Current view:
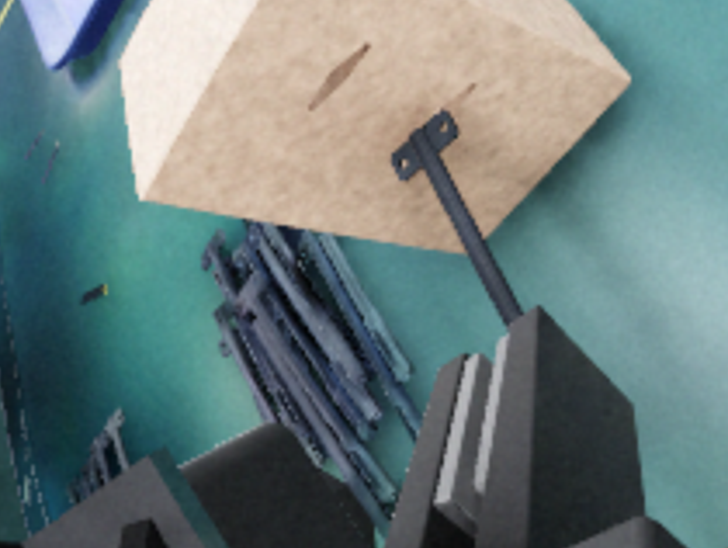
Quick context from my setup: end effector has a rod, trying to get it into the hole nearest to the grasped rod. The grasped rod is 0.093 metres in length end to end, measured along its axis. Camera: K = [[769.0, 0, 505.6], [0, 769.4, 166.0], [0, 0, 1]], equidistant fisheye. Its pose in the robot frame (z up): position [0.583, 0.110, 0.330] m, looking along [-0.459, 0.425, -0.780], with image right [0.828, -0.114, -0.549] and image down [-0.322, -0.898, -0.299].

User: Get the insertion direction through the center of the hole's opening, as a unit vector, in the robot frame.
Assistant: [-0.39, 0.92, 0.00]
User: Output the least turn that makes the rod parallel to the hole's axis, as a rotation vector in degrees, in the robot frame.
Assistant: [-8, -4, 4]
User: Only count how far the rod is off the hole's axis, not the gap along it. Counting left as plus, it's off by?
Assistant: 8 mm
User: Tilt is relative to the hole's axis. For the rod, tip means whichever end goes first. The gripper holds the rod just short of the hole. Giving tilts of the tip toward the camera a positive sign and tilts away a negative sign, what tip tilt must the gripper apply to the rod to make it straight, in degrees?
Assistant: -10°
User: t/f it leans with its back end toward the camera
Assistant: false
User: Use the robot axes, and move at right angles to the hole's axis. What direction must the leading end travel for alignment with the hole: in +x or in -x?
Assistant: +x
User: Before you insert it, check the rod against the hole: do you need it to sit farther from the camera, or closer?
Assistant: Farther
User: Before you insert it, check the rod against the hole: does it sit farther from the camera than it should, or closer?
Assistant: Closer
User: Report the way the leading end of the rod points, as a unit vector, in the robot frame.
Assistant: [-0.31, 0.94, 0.16]
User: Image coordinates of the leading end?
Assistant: (416, 132)
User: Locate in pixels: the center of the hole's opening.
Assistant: (445, 112)
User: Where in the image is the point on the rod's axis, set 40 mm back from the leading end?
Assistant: (497, 288)
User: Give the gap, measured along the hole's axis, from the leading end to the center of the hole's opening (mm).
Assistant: 3 mm
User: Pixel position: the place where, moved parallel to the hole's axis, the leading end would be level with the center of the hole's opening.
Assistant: (411, 122)
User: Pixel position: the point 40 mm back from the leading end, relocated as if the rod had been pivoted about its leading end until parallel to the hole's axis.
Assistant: (491, 275)
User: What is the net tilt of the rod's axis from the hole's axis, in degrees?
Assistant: 10 degrees
